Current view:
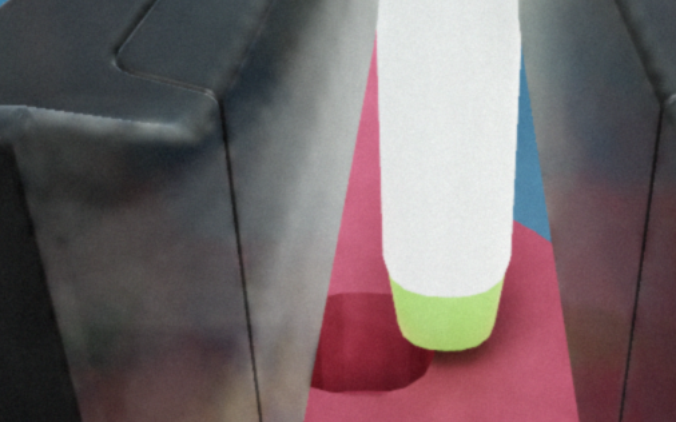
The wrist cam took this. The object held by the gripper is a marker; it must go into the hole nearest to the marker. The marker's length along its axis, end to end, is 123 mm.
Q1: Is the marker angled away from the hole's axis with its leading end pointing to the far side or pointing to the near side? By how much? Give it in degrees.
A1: Far side, 9 degrees
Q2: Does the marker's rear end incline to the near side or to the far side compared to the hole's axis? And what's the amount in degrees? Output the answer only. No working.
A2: Near side, 9 degrees
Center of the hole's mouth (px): (360, 341)
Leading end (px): (446, 319)
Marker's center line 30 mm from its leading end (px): (448, 85)
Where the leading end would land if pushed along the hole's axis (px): (446, 342)
